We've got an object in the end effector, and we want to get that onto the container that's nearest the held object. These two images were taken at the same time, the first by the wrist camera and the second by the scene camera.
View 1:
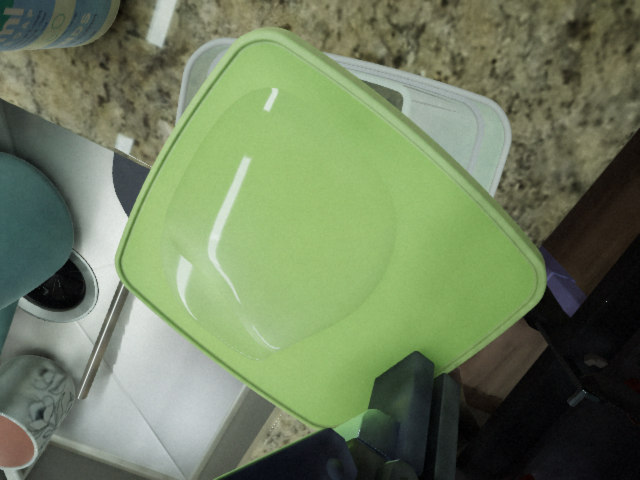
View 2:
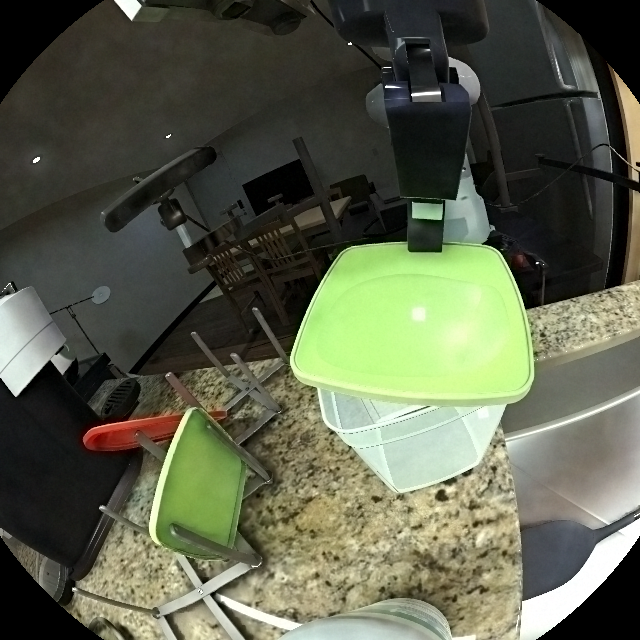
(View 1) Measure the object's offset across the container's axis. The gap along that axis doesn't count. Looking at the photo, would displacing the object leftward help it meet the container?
No
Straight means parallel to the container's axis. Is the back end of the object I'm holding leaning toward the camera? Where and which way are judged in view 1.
No.
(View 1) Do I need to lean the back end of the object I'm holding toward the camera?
Yes.
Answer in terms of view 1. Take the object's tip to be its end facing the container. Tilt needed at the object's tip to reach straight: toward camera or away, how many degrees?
Away, 4.4°
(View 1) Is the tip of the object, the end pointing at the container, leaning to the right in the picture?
Yes
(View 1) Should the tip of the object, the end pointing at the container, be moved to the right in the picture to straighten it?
No
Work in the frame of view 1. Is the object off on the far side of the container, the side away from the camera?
Yes
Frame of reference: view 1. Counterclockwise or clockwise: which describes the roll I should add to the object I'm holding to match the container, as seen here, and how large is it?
Counterclockwise, 25.4°.
